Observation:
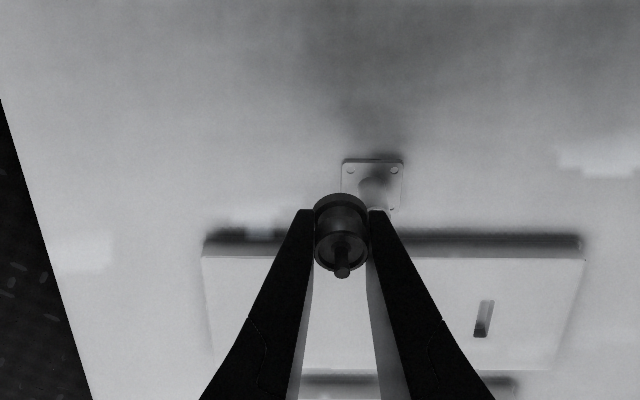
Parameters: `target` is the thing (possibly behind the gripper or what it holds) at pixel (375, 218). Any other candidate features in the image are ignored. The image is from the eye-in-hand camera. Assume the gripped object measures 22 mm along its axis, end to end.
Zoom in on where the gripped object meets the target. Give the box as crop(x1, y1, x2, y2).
crop(260, 150, 430, 320)
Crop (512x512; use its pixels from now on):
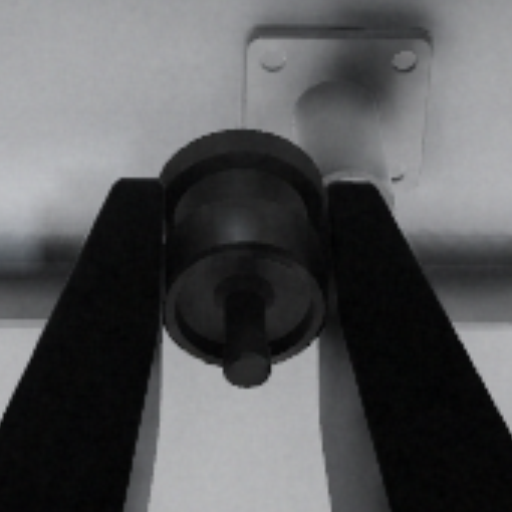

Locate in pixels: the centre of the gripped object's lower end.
(239, 194)

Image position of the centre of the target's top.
(348, 206)

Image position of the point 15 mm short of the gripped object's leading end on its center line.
(244, 310)

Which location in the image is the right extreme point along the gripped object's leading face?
(324, 186)

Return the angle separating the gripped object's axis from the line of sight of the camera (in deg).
38.0

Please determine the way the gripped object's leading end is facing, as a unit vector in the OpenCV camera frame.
[0.00, -0.60, 0.80]

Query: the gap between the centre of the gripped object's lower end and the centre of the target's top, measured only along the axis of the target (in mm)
2.6

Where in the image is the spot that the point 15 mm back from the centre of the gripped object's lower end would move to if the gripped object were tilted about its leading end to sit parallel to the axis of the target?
(244, 299)

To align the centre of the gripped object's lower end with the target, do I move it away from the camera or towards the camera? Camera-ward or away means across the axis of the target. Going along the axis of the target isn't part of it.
Away

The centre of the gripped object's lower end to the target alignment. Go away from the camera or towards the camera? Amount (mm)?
4.1 mm away

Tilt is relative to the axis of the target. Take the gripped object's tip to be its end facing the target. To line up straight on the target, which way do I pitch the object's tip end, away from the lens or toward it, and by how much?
Away from the lens, 4.0°
